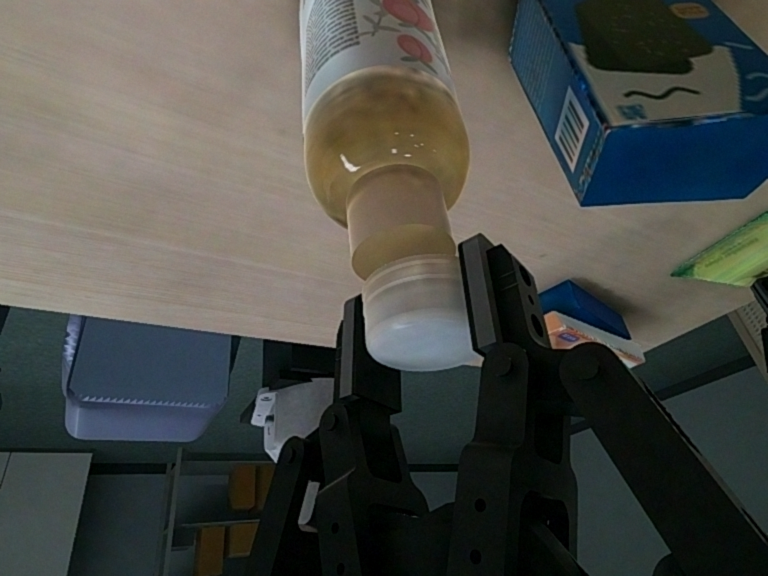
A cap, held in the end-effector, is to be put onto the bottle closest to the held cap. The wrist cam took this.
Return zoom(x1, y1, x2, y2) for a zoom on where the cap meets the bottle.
zoom(320, 180, 570, 430)
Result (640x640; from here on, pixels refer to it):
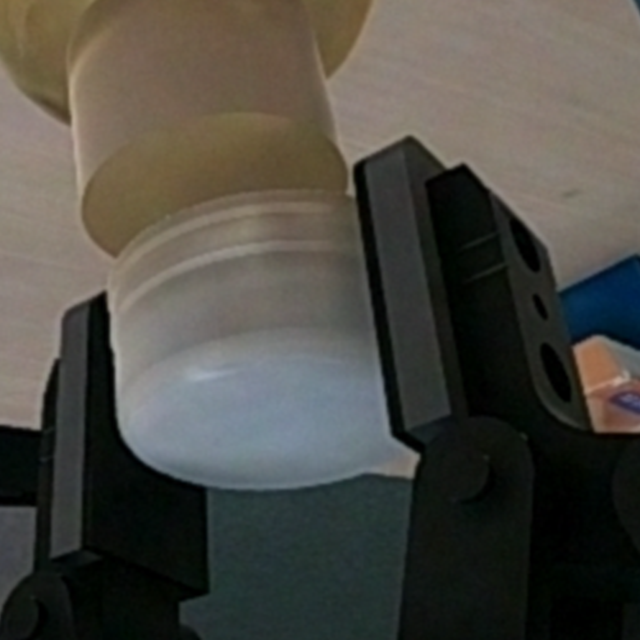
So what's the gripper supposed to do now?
Swing the cap's tail end 4 degrees right, pivoting on its leading end. Move the cap 5 mm left and 4 mm toward the camera. Then guide it straight on.
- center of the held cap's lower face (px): (267, 282)
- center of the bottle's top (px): (215, 201)
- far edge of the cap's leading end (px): (279, 356)
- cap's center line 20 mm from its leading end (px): (283, 425)
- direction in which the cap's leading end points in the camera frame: [-0.05, -0.85, 0.53]
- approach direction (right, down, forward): [-0.12, -0.84, 0.53]
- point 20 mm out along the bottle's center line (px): (237, 333)
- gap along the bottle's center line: 11 mm
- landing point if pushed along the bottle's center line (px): (253, 209)
